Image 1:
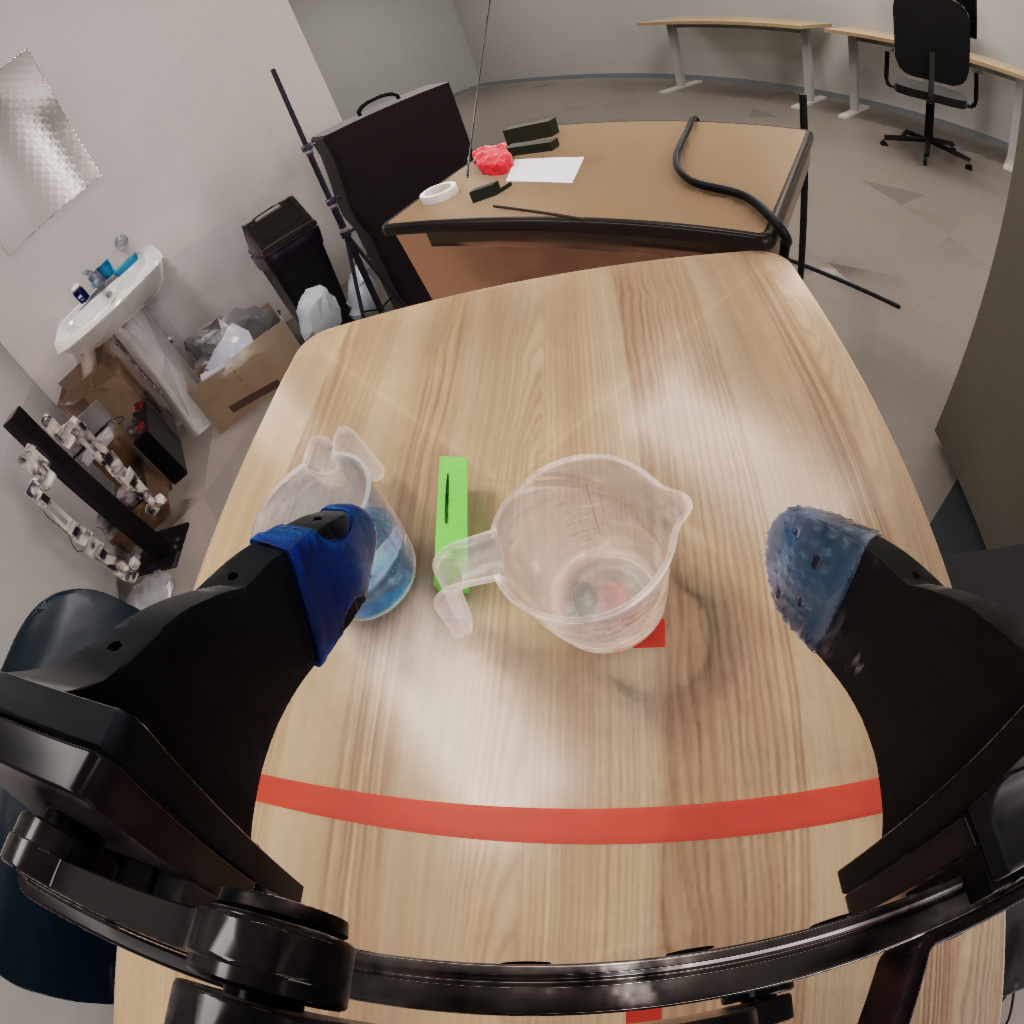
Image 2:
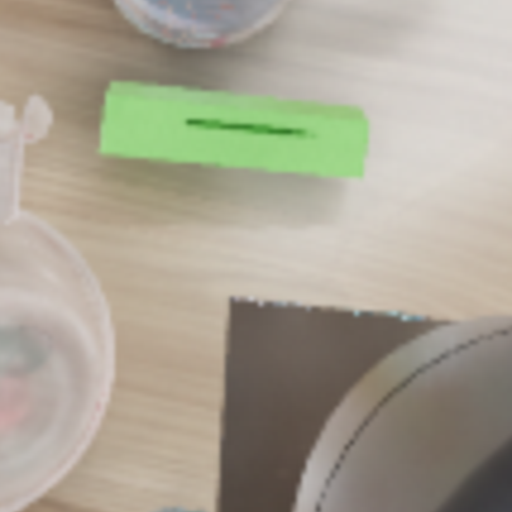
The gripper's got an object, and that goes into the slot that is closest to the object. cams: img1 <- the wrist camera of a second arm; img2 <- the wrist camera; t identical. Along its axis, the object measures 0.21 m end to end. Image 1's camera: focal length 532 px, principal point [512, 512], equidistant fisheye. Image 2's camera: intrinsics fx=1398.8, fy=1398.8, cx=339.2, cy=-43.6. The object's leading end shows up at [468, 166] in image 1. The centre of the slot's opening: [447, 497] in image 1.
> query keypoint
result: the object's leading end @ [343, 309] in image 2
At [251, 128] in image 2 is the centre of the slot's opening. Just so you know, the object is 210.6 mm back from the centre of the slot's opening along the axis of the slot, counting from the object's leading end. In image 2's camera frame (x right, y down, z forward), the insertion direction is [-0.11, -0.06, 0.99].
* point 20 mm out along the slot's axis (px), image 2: [254, 139]
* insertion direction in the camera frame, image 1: [-0.14, 0.65, 0.75]

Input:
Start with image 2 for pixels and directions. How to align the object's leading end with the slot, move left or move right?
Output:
left

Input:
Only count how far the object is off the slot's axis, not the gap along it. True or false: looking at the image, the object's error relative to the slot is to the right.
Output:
True
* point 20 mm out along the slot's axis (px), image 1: [448, 476]
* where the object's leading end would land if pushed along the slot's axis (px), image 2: [275, 116]
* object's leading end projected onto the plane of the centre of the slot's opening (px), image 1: [439, 488]

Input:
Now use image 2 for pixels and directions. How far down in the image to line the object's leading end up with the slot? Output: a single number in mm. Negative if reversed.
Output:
4.0
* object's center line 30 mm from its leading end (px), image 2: [359, 363]
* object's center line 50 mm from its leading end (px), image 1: [480, 60]

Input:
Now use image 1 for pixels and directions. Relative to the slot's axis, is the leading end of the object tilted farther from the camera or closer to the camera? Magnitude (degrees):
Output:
farther, 1 degree

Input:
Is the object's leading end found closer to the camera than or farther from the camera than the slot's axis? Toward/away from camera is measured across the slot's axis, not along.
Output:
farther

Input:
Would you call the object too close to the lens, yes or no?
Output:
No
